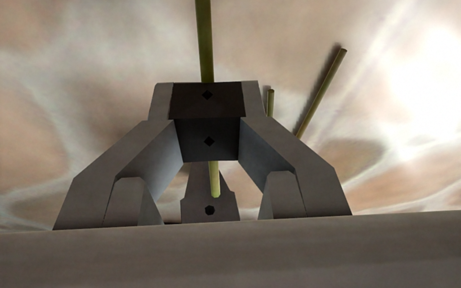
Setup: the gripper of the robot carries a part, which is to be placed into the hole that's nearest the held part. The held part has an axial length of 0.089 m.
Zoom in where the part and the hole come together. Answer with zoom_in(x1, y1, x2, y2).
zoom_in(190, 130, 290, 230)
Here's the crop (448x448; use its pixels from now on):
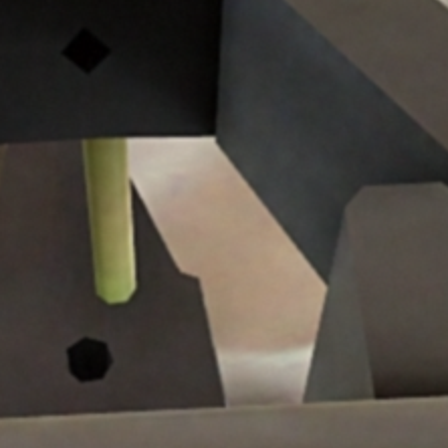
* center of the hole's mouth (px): [88, 359]
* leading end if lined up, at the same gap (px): [84, 315]
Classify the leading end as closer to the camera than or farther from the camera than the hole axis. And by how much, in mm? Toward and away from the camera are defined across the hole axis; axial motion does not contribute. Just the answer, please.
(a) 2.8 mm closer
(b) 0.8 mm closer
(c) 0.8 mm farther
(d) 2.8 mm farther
d
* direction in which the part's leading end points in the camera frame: [0.00, 0.71, 0.71]
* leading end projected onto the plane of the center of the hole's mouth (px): [117, 332]
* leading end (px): [115, 287]
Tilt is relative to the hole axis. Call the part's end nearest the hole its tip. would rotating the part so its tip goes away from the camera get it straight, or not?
yes
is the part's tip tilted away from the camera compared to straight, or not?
no
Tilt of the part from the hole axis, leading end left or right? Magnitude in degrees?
1° right
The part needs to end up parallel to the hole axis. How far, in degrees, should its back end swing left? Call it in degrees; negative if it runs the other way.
-1
